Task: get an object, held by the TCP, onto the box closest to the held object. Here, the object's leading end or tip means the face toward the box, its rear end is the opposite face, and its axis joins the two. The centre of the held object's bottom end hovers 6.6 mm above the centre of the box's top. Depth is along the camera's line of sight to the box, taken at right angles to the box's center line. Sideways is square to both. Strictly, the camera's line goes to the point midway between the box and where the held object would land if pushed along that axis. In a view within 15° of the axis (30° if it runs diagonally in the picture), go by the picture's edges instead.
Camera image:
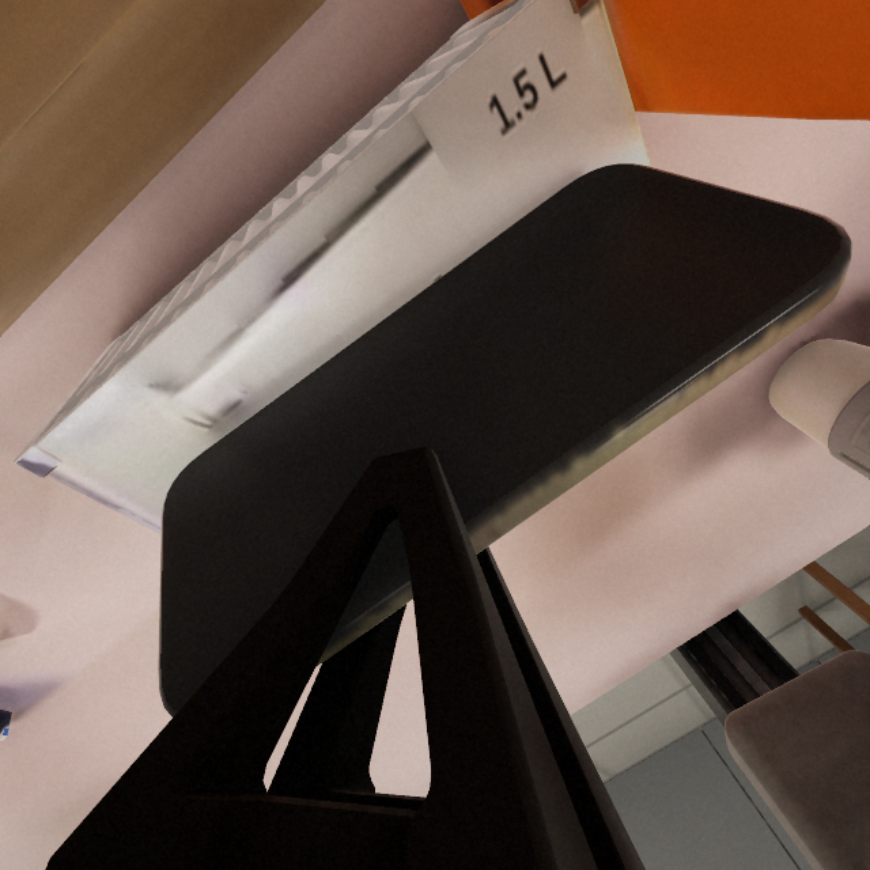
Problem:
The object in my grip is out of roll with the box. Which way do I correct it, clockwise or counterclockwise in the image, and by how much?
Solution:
Counterclockwise, by 5°.
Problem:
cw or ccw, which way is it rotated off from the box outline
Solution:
cw
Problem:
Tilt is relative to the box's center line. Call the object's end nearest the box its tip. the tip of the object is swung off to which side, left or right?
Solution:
left
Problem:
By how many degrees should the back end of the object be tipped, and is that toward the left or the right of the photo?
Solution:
5°, toward the left.
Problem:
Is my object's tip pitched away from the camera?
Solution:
No.
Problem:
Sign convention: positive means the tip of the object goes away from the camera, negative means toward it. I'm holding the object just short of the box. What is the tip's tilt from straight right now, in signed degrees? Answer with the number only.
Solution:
-9
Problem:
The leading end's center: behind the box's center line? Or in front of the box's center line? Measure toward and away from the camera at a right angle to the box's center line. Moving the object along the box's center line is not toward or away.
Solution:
In front
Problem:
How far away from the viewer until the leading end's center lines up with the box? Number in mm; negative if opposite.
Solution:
10.4
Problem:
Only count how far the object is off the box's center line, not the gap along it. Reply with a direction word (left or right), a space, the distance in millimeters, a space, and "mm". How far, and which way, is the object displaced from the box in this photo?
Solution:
right 4.8 mm
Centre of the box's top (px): (382, 357)
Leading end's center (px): (386, 331)
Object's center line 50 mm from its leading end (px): (456, 428)
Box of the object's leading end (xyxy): [186, 173, 584, 476]
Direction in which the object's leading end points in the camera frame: [-0.40, -0.60, 0.69]
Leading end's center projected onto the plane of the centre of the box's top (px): (382, 324)
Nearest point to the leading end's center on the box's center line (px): (385, 366)
